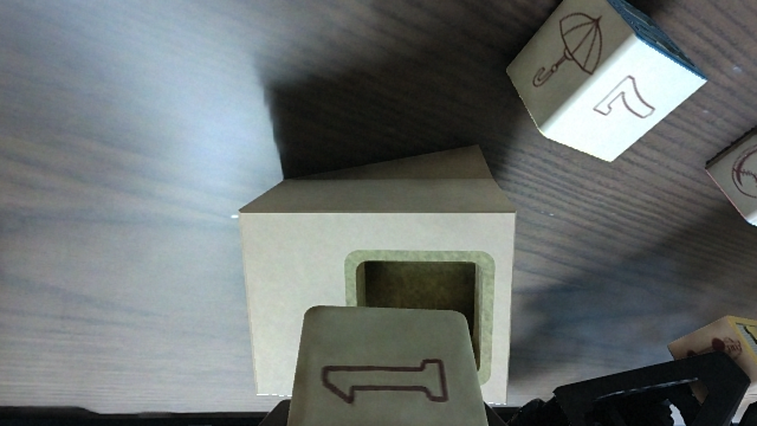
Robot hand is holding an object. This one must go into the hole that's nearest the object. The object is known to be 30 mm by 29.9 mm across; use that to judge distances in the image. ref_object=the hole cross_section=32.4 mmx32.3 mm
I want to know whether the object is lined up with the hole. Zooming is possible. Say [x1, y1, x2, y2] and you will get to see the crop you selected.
[230, 90, 560, 420]
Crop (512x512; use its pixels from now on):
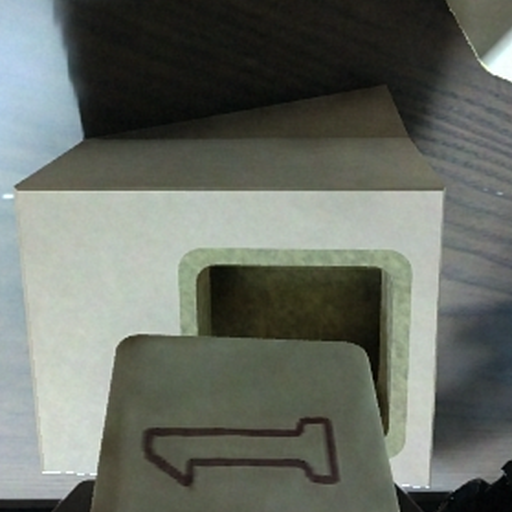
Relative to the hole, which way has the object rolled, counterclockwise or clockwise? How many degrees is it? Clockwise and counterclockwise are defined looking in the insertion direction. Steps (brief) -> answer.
Across its leading end, its midline runs from [117, 414] to [351, 422]
Matched to the hole, that would run from [118, 422] to [352, 414]
So it's rolled about 6° clockwise
Answer: clockwise, 6 deg
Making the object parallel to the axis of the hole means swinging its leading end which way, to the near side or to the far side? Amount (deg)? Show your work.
If it were straight, the object would be seen about 32° from end-on
It's seen about 52° from end-on
Its back end leans 52 - 32 = 20° to the far side, so its leading end points to the near side
Answer: far side, 20 deg
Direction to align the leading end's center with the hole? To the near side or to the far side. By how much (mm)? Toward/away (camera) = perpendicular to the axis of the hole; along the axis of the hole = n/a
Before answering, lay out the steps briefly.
Leading end at [235, 418], hole at [293, 356]
Gap along the axis ≈ 30.2 mm
Pushed straight in, it lands at [251, 319]
Its miss has a component of 32.3 px to the near side
Scale that way ≈ 5.49 px/mm
Offset = 32.3 / 5.49 = 5.9 mm
Answer: far side, 5.9 mm
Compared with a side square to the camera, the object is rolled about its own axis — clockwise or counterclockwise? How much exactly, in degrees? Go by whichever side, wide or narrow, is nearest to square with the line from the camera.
clockwise, 5 deg
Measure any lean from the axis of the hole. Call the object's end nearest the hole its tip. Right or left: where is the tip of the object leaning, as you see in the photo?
left
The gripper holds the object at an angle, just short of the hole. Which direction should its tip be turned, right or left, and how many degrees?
Right, 7 degrees
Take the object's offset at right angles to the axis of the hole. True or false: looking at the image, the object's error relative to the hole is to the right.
False
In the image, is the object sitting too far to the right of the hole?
No
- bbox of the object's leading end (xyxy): [115, 330, 371, 490]
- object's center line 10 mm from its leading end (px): [236, 489]
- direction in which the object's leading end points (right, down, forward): [-0.01, -0.58, 0.81]
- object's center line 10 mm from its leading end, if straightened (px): [227, 465]
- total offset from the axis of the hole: 9.6 mm
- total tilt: 22 deg
